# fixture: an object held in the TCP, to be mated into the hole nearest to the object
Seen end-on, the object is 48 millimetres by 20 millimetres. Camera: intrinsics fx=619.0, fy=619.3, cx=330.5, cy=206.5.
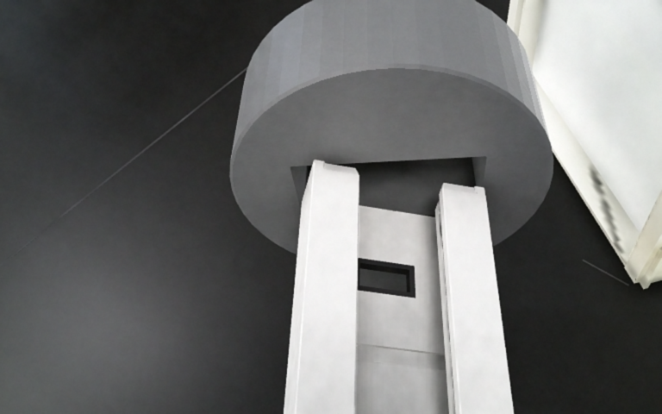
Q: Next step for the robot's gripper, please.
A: Twist the object 18° counterclockwise, as seen from its rear end. Then slide it straight in.
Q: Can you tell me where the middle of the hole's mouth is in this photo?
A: [388, 190]
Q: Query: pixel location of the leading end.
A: [390, 194]
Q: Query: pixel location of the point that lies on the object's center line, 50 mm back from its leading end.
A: [393, 363]
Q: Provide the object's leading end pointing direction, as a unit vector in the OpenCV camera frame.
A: [0.04, -0.81, 0.58]
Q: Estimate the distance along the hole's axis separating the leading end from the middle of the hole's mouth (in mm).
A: 1.4 mm
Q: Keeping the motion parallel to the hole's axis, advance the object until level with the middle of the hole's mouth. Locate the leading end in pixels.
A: [390, 190]
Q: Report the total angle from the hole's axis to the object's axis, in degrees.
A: 2°
